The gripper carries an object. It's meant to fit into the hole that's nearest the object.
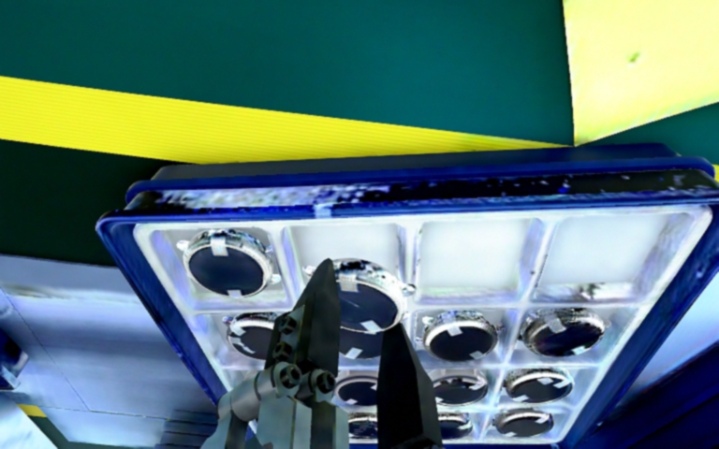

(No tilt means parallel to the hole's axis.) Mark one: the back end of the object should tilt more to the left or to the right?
right
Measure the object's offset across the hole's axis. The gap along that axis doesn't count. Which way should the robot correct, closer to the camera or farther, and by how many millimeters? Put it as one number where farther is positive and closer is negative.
+8 mm
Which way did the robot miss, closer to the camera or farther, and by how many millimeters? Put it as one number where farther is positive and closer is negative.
-8 mm
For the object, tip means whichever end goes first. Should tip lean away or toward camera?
away
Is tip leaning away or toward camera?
toward
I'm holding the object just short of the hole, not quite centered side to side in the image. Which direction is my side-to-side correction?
Leftward.
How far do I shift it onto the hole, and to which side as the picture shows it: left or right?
7 mm to the left
